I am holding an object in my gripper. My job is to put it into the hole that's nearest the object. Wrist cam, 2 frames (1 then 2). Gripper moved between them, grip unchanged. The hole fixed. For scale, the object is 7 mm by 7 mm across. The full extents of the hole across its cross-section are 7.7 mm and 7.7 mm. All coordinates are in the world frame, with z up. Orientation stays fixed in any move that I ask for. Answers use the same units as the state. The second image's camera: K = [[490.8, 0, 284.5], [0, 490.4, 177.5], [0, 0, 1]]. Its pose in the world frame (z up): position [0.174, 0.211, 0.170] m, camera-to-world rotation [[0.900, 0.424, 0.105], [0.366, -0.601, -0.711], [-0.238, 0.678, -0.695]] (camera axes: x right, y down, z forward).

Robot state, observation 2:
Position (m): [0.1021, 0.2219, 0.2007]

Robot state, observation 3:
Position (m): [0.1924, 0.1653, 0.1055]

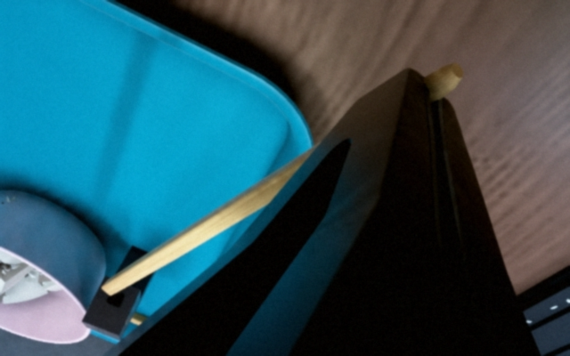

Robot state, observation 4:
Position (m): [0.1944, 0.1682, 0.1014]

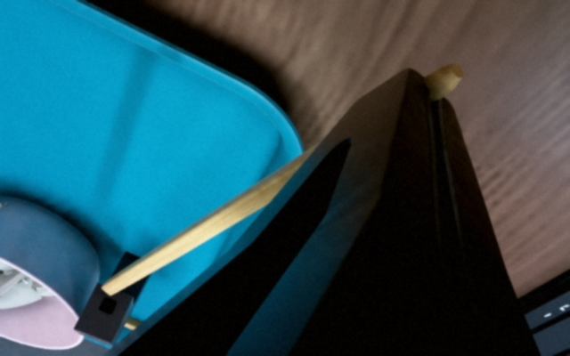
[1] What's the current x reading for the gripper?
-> 0.1944 m

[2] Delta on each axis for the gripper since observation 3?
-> [0.0020, 0.0029, -0.0041]

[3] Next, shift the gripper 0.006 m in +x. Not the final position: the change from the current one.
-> [0.0060, 0.0000, 0.0000]
